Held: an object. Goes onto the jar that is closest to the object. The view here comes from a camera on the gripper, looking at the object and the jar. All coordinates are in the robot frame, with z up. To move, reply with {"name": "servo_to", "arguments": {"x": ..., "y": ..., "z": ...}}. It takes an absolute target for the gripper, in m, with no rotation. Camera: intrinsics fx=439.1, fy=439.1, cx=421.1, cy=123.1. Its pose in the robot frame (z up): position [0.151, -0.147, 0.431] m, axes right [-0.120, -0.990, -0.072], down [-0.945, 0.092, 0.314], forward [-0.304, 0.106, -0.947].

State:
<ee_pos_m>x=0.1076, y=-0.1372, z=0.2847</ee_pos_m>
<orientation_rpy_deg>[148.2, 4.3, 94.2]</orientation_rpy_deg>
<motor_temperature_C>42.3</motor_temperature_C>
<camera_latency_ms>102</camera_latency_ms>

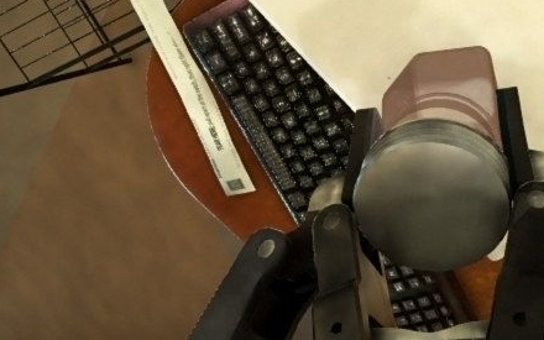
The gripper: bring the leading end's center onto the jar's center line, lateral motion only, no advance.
{"name": "servo_to", "arguments": {"x": 0.1093, "y": -0.1375, "z": 0.2847}}
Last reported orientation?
[148.2, 4.3, 94.2]
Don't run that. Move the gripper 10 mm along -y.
{"name": "servo_to", "arguments": {"x": 0.1076, "y": -0.1472, "z": 0.2847}}
